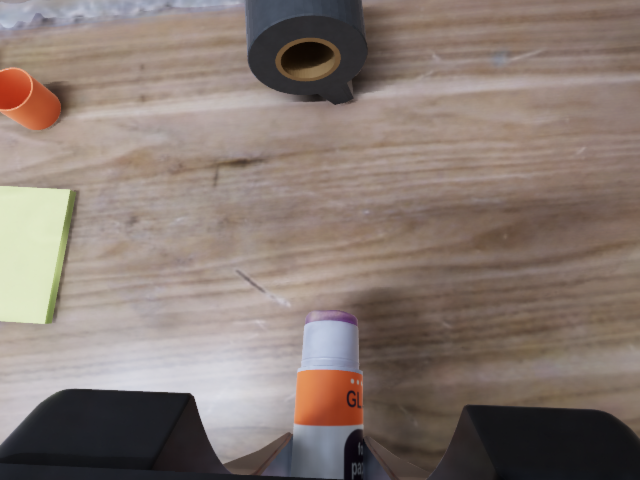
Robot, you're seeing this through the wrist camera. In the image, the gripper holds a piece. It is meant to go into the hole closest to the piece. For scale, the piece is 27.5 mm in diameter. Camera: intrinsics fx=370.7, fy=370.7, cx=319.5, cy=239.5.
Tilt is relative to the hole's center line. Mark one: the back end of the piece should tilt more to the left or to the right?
right

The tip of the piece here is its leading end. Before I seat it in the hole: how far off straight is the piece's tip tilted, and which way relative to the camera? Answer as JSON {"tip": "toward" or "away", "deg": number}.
{"tip": "away", "deg": 17.6}

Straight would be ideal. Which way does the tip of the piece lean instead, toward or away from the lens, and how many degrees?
Away from the lens, 17.6°

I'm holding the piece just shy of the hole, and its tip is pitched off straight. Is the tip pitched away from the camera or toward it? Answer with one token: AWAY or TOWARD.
AWAY
